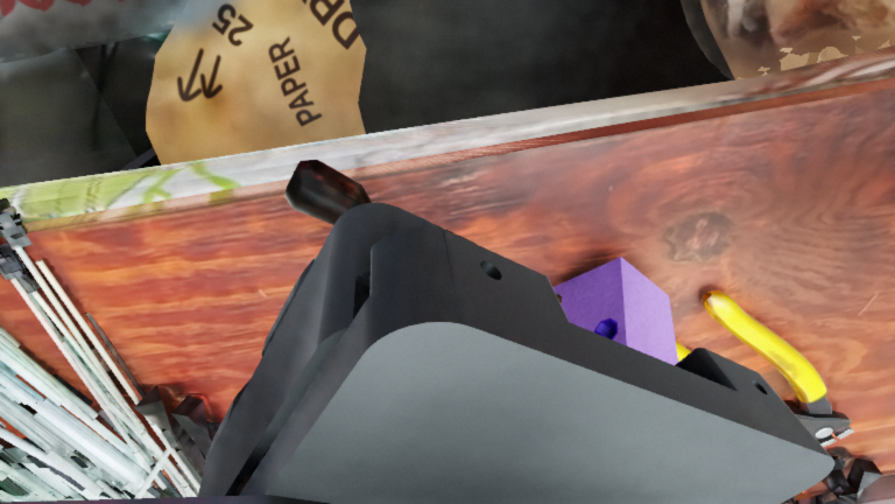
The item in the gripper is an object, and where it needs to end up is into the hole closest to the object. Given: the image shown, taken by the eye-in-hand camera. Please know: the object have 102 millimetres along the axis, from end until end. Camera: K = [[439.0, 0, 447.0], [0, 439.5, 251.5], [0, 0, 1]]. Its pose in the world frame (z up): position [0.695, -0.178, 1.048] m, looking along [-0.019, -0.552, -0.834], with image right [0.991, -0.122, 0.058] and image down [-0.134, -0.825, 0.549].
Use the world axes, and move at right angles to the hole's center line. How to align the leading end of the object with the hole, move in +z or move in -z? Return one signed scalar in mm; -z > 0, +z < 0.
1.1

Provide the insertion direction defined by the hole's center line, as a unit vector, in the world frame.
[0.69, -0.73, 0.00]

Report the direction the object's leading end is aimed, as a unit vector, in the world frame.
[0.79, -0.61, 0.03]

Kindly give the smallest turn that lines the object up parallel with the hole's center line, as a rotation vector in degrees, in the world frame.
[1, 1, -9]

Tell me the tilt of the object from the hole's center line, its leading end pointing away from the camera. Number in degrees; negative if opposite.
-5

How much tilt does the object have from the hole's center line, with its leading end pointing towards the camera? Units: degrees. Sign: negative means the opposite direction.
5

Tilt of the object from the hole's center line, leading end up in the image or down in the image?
Up

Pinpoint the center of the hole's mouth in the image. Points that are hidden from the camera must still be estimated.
[605, 331]

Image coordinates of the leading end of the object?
[555, 303]

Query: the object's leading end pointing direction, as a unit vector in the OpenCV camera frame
[0.86, 0.41, 0.30]

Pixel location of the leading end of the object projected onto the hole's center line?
[558, 298]

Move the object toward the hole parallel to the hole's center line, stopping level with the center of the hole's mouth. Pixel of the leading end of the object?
[602, 336]

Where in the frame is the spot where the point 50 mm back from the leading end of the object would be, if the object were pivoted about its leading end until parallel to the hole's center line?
[454, 233]

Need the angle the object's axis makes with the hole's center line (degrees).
9 degrees
